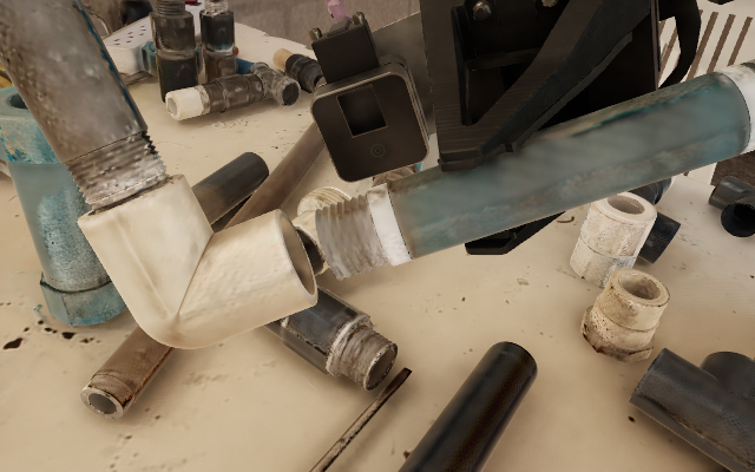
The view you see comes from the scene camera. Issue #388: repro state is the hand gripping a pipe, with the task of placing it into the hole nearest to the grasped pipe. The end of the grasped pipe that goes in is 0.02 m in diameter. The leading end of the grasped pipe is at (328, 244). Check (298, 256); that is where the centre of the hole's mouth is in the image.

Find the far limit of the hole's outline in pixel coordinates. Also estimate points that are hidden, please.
(305, 253)
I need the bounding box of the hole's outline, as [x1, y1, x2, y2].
[282, 219, 314, 293]
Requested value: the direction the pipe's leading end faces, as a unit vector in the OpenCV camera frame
[-0.94, 0.31, 0.12]
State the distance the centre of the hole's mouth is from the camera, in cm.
14.5 cm
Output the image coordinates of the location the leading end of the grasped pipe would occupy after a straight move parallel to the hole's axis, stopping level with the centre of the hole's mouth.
(298, 256)
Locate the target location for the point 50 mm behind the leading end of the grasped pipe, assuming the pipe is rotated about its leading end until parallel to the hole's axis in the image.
(506, 176)
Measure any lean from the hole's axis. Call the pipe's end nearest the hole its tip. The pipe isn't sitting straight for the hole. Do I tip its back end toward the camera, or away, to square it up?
Away
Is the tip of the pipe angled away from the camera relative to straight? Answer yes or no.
yes
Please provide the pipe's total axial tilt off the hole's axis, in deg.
5°
